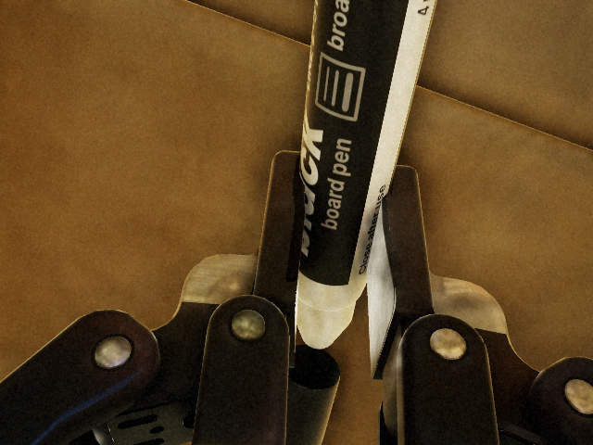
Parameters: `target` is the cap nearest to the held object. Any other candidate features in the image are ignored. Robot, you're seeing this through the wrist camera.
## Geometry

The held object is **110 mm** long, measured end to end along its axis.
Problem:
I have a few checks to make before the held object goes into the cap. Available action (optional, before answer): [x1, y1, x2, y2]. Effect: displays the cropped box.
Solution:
[130, 125, 450, 445]
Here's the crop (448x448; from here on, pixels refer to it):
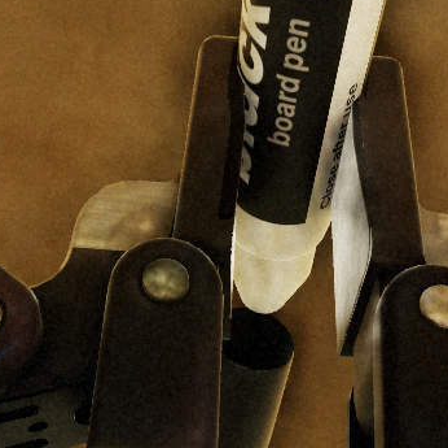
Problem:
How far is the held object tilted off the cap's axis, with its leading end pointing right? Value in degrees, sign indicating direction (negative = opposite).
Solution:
6.1
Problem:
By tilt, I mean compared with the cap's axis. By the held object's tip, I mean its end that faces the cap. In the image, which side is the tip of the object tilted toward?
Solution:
Right
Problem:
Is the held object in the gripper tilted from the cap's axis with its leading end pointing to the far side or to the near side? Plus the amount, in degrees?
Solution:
Far side, 13.6 degrees
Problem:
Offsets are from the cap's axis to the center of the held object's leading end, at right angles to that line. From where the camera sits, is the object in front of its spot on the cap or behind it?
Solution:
behind
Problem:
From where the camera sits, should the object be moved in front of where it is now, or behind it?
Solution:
in front
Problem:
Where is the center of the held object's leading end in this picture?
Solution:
(263, 294)
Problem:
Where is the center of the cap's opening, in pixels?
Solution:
(252, 339)
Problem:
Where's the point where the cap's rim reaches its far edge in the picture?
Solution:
(262, 312)
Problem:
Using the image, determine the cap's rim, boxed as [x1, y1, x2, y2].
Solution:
[211, 309, 292, 372]
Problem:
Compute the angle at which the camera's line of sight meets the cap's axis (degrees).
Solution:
47.0 degrees
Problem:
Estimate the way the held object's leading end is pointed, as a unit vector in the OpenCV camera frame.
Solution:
[-0.08, 0.72, 0.68]
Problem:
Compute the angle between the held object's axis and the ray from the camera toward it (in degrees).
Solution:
36.8 degrees
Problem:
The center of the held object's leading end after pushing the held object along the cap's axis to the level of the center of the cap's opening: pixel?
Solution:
(253, 320)
